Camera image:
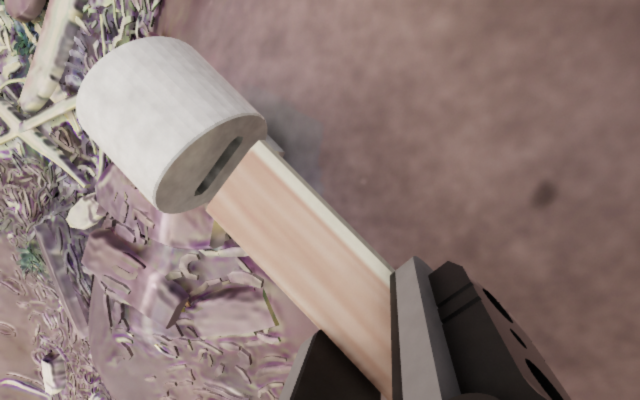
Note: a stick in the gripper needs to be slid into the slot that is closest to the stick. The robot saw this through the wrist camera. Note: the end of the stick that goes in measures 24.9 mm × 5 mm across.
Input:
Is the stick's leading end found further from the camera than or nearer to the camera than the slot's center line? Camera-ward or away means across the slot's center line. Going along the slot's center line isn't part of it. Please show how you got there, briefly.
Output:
Leading end at (233, 176), slot at (218, 167)
Gap along the axis ≈ 12.1 mm
Pushed straight in, it lands at (202, 144)
Its miss has a component of 27.8 px nearer to the camera
Scale that way ≈ 1.57 px/mm
Offset = 27.8 / 1.57 = 17.7 mm
=> Nearer

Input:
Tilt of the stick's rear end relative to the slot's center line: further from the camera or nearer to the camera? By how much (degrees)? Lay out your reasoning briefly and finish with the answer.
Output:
If it were straight, the stick would be seen about 70° from end-on
It's seen about 71° from end-on
Its rear end leans 71 - 70 = 1° further from the camera, so its leading end points nearer to the camera
=> 1° further

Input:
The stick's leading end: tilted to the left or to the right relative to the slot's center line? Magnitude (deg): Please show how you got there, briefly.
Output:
Leading end at (233, 176)
50 mm back along its center line: (374, 321)
If it were straight, that would be at (374, 322)
The difference has a component of 0.9 px to the right
At about 4.21 px/mm, that's 0.9 / 4.21 = 0.2 mm
Its rear end leans asin(0.2 / 50) = 0° that way
=> 0°
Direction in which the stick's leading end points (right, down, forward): [-0.71, -0.71, 0.07]
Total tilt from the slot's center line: 1°
